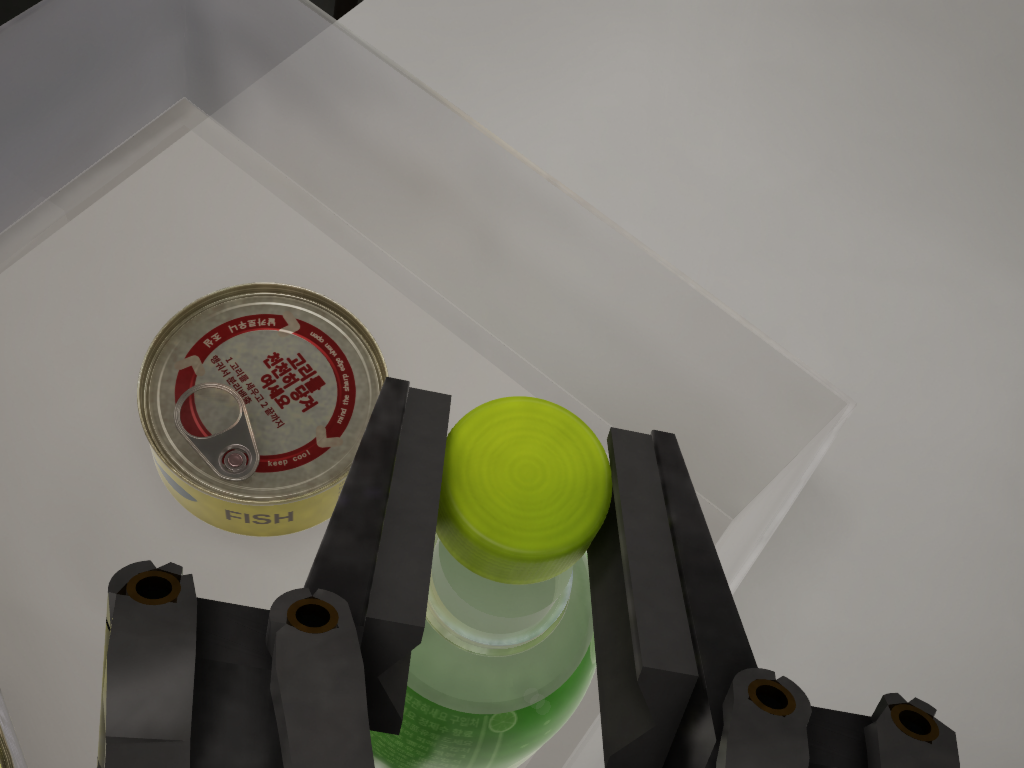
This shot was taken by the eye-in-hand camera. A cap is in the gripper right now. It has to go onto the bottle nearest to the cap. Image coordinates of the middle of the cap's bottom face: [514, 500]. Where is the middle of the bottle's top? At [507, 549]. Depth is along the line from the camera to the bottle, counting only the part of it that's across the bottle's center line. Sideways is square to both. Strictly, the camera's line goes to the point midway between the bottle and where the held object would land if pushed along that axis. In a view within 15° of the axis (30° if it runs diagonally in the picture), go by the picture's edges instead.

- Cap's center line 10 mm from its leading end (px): [524, 479]
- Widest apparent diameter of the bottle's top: 138 px
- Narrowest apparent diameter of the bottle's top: 129 px
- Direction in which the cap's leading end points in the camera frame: [-0.17, 0.45, 0.88]
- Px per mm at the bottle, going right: 5.4
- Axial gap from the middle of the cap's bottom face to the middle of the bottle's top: 15.1 mm
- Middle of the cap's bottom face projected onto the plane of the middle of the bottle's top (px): [500, 529]
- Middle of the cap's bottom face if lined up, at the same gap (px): [521, 522]

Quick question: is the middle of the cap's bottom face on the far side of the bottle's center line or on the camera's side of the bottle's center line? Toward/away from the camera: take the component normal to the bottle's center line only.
Far side

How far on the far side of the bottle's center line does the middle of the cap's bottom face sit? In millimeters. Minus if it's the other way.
3.0

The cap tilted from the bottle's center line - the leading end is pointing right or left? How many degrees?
0°

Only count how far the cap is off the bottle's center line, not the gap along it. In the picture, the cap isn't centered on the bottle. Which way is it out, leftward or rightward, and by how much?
Leftward, 2.9 mm

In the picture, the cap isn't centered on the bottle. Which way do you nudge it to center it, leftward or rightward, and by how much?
Rightward, 2.9 mm
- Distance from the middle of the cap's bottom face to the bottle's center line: 4.1 mm
